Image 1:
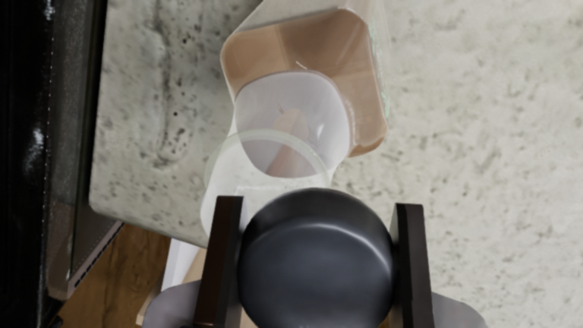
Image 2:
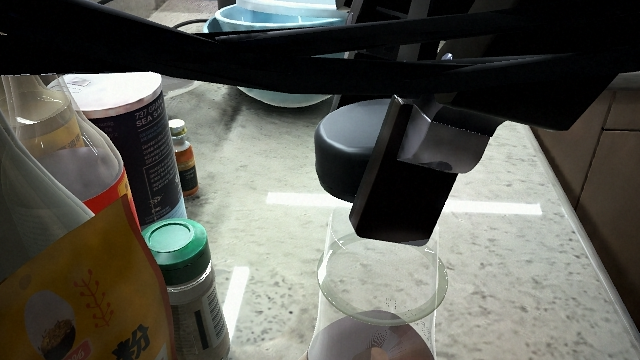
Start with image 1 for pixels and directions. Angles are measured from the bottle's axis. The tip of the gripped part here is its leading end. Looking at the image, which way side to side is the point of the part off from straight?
Left
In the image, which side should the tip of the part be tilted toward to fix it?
Right
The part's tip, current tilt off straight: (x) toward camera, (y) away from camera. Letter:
y
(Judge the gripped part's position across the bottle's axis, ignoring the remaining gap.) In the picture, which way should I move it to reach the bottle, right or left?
left
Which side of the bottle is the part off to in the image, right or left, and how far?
Right, 18.5 mm
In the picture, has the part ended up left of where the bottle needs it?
No
